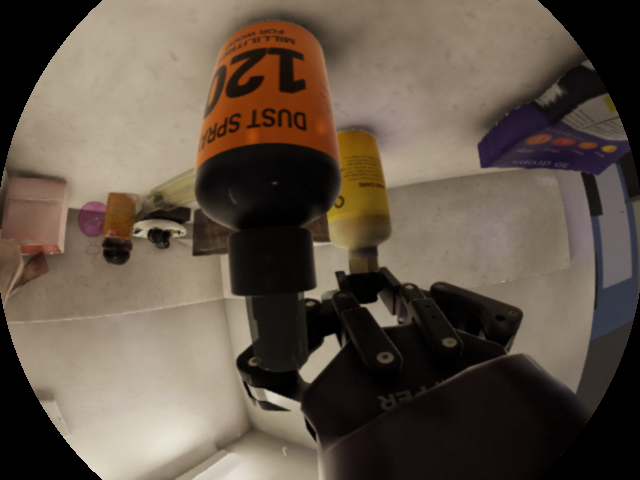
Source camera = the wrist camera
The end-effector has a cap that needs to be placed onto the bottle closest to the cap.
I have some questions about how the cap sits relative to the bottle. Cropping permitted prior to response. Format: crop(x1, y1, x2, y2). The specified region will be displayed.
crop(310, 230, 410, 330)
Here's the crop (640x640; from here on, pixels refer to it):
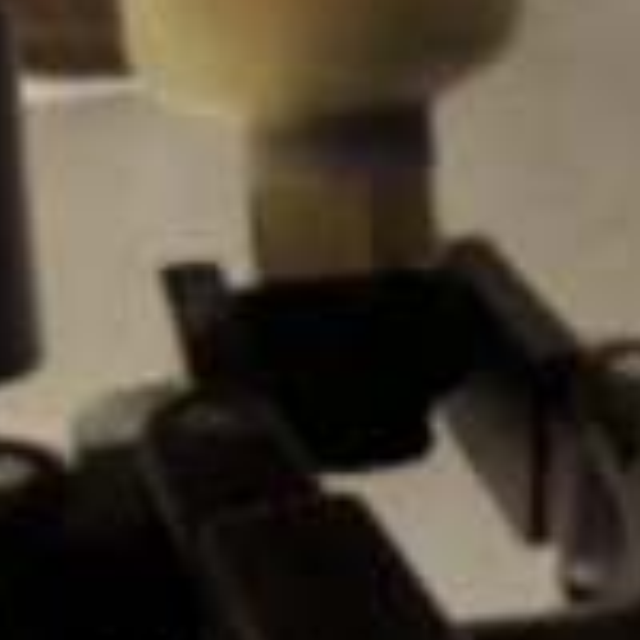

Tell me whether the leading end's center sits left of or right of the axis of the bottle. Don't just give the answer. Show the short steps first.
Leading end at (336,279), bottle at (350,269)
Gap along the axis ≈ 0.8 mm
Pushed straight on, it lands at (336,272)
Its miss has a component of 14.5 px left
Scale that way ≈ 8.84 px/mm
Offset = 14.5 / 8.84 = 1.6 mm
Answer: left

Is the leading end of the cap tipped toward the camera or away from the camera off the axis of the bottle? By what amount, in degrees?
away, 1°

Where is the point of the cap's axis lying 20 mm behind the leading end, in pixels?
(351,454)

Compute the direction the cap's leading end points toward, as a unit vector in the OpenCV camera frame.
[-0.09, -0.99, 0.11]
